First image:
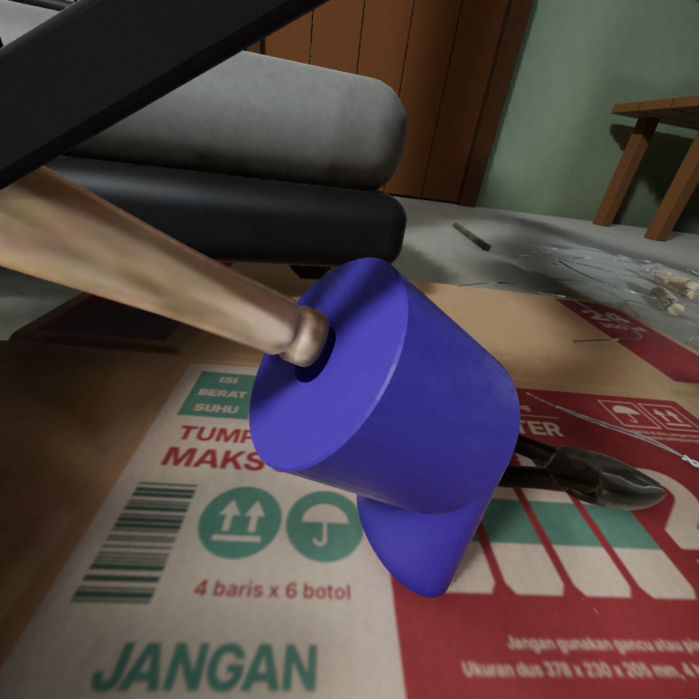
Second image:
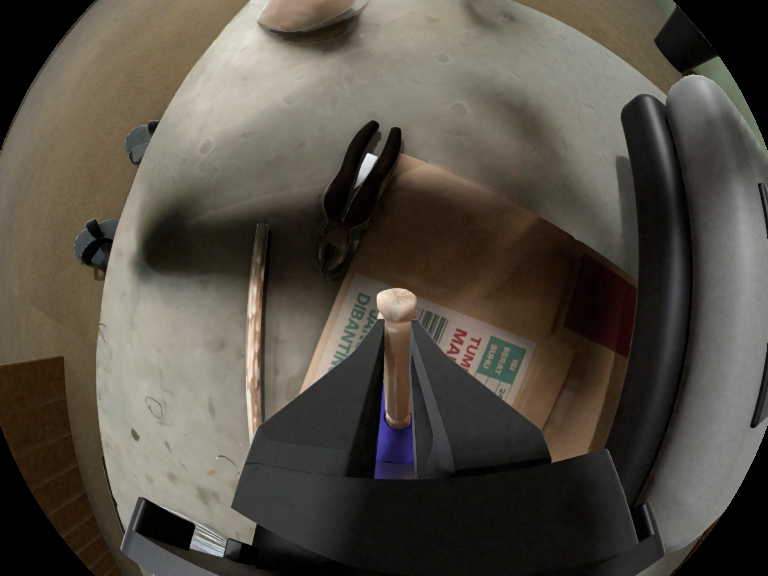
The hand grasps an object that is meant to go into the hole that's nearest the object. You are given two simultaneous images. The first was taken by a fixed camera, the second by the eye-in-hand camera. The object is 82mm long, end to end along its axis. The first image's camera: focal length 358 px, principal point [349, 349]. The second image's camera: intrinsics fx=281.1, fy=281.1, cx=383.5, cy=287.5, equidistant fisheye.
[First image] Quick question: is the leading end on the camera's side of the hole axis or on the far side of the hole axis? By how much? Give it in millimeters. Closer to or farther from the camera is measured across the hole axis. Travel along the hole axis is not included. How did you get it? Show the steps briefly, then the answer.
The first image: leading end at [311, 339], hole at [314, 353]
The second image: leading end at [398, 419], hole at [397, 418]
Let g be the gap along the axis, d the offset away from the first image's camera, and s the offset downward in the first image
s ≈ -2.8 mm
In the first image it looks 2.4 mm out along the axis: 0.87 g + 0.5 d + 0.01 s = 2.4
In the second image it looks 0.8 mm across the axis (right is positive): 0.9 d - 0.45 s = 0.8
Solving: g = 3.1 mm, d = -0.5 mm
Final answer: 0.5 mm to the camera's side
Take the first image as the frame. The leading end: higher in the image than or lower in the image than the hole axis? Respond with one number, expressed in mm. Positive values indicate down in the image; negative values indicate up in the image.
-2.8
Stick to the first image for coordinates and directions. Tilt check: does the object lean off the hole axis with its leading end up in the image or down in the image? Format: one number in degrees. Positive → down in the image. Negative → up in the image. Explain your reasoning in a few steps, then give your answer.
Leading end at [311, 339]
50 mm back along its center line: [82, 241]
If it were straight, that would be at [98, 213]
The difference has a component of 32.5 px down in the image
At about 5.77 px/mm, that's 32.5 / 5.77 = 5.6 mm
Its tail end leans asin(5.6 / 50) = 6° that way, so its leading end points up in the image
Final answer: -6
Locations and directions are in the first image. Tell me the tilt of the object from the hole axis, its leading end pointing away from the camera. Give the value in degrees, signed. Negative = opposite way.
+5
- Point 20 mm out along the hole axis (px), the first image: [249, 316]
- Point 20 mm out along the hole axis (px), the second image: [400, 399]
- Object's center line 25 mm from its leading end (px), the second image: [397, 391]
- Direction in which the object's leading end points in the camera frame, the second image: [0.04, 0.89, 0.45]
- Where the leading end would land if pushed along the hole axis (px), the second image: [397, 422]
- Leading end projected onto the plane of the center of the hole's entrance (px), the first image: [320, 345]
